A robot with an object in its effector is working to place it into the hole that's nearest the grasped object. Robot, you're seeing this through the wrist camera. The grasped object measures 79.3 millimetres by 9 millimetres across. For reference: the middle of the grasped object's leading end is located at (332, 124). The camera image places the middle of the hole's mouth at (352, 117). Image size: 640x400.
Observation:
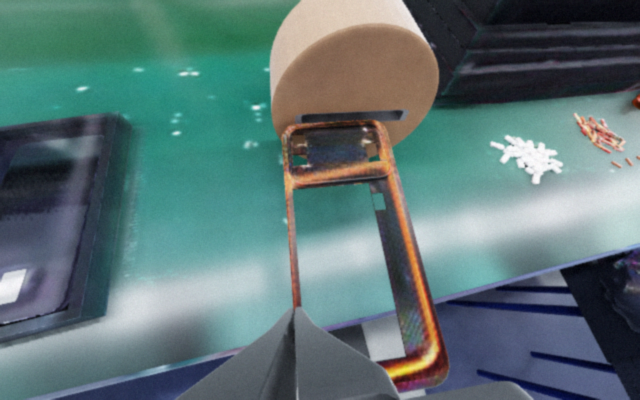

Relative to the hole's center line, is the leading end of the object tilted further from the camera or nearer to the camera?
Nearer
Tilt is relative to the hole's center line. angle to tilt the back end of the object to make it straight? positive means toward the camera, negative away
+5°
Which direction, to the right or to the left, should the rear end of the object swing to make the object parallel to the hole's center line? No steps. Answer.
Right
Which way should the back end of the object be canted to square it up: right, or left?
It should be canted right.
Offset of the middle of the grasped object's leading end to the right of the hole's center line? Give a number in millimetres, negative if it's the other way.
-16.1
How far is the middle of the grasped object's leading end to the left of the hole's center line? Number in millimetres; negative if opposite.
16.1
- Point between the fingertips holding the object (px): (296, 318)
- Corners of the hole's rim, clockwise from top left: (301, 114), (404, 109), (399, 120), (301, 125)
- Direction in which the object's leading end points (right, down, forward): [-0.12, -0.93, 0.34]
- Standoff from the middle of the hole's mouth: 4.4 mm
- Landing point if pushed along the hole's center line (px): (332, 120)
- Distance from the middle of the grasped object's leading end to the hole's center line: 16.5 mm
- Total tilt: 6°
